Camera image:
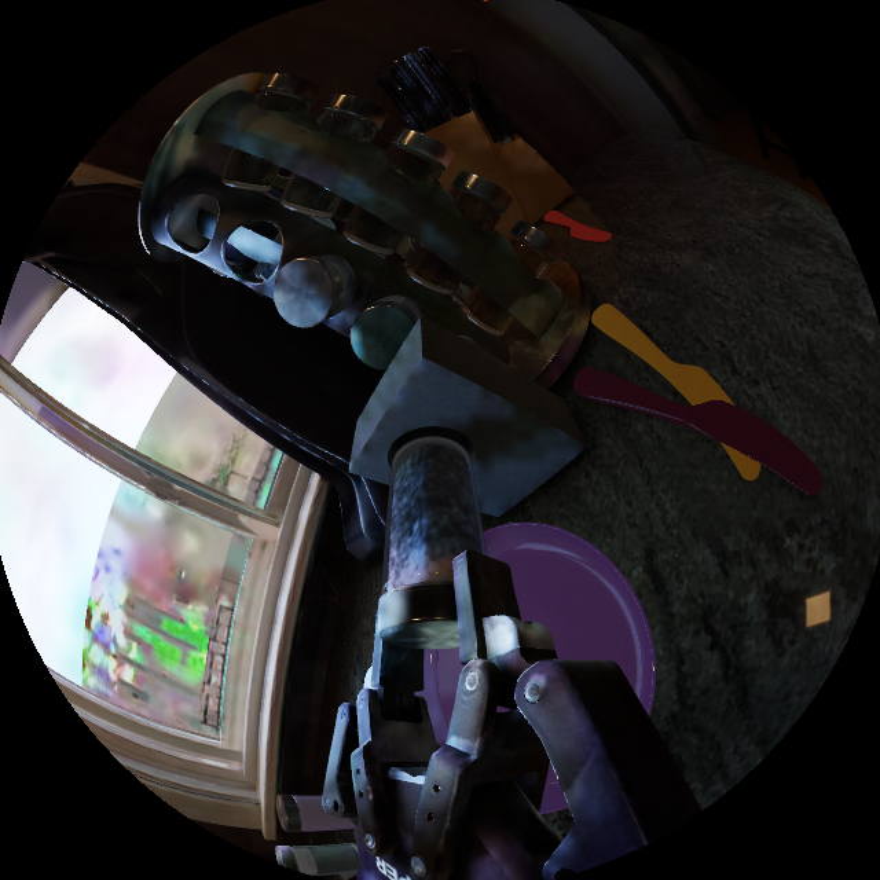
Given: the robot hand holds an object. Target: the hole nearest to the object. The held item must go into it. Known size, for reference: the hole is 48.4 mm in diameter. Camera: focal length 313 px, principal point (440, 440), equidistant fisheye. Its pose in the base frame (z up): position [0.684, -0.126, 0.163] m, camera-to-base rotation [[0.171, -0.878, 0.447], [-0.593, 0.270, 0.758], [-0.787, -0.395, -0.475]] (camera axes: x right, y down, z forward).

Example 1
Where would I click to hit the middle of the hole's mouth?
(431, 458)

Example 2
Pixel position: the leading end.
(431, 464)

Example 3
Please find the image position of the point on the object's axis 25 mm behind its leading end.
(432, 500)

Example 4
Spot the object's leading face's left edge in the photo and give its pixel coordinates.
(393, 466)

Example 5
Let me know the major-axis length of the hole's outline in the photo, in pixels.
88

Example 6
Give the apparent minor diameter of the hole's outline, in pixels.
58

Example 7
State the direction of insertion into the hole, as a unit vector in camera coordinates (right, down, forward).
[-0.07, -0.71, 0.70]

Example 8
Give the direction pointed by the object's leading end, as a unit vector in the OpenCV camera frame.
[-0.05, -0.63, 0.77]

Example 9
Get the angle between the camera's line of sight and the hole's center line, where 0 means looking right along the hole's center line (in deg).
49

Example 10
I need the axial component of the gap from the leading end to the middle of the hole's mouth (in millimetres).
4.3

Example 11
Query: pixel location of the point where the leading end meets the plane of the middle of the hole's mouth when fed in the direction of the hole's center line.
(431, 458)

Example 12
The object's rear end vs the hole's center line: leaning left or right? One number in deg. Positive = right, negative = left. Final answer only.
-1

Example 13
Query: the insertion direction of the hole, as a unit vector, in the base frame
[0.93, 0.38, 0.00]

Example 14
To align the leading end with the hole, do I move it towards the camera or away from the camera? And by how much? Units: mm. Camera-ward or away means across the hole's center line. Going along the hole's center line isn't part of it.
0.1 mm away

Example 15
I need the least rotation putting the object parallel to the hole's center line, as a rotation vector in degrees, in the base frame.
[2, -4, -4]

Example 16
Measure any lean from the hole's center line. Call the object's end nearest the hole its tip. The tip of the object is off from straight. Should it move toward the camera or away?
toward
